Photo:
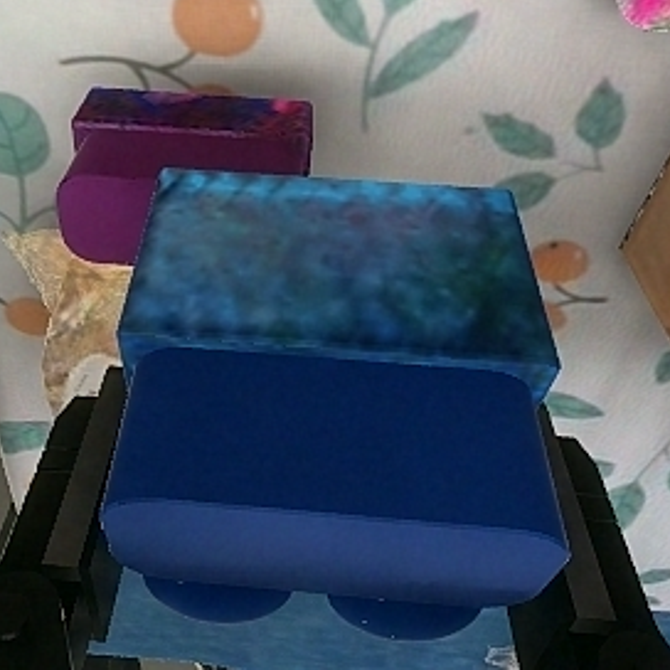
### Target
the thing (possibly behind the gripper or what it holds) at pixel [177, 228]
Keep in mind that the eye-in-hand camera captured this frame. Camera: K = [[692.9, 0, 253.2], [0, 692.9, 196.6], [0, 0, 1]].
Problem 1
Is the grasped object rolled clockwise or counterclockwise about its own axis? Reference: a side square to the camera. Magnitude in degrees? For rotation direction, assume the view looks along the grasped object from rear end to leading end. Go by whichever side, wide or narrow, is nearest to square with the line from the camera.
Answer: 4 deg clockwise
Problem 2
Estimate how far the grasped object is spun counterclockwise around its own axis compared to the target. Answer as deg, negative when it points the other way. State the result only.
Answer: 1
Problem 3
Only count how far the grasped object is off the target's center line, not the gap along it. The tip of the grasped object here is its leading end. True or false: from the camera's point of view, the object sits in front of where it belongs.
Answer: True
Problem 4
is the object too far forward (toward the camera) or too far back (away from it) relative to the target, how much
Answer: too far forward, 8.1 mm
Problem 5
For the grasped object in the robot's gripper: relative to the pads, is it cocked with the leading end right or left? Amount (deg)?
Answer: 0 deg
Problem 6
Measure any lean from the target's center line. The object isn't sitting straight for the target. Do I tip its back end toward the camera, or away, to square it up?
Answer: Toward
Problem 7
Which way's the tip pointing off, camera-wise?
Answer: Toward the camera.
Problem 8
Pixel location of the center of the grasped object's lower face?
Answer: (320, 290)
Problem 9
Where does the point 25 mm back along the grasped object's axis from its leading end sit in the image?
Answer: (319, 398)
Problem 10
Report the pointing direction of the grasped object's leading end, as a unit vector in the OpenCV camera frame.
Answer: [0.08, -0.69, 0.72]
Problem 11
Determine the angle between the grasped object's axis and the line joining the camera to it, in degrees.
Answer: 51
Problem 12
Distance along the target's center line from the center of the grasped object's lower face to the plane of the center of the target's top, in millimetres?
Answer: 24.1 mm
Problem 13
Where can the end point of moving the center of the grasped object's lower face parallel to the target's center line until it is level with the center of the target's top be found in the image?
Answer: (320, 219)
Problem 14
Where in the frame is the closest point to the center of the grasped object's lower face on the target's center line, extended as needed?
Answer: (159, 297)
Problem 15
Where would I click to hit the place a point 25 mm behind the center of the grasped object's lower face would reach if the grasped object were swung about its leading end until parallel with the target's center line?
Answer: (321, 387)
